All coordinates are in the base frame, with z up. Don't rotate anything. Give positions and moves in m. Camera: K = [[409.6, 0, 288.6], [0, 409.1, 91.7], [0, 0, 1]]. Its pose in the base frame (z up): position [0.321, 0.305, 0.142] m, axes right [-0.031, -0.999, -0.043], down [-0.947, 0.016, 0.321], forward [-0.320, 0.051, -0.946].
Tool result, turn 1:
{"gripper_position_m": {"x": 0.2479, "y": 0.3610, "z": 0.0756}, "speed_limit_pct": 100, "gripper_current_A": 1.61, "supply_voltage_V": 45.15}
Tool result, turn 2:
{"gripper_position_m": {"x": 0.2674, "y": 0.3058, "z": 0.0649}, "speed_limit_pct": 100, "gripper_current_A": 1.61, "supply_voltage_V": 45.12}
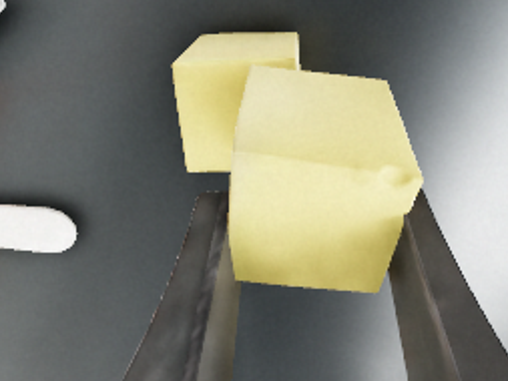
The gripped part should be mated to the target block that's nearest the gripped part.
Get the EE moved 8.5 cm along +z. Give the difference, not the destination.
{"x": 0.0000, "y": 0.0000, "z": 0.0850}
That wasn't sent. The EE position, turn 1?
{"x": 0.2479, "y": 0.3610, "z": 0.0756}
